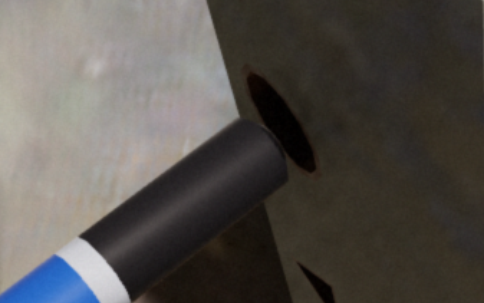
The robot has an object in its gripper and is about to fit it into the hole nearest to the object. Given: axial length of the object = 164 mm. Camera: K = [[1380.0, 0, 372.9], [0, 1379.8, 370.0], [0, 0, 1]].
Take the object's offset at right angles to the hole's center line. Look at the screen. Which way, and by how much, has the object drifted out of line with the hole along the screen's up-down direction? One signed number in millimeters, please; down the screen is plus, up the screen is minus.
+1 mm

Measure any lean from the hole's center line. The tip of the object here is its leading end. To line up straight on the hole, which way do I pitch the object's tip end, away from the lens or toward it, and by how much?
Toward the lens, 7°

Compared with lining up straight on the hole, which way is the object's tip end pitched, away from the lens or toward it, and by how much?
Away from the lens, 7°

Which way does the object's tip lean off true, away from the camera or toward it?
Away

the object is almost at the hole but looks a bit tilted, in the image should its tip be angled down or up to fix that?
its tip should be angled down.

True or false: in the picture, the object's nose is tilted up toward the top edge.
True

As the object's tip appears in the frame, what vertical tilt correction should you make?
Tip tilted down

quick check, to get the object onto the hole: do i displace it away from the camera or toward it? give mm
away from the camera, 4 mm

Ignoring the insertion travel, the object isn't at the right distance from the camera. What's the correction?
Move it farther from the camera.
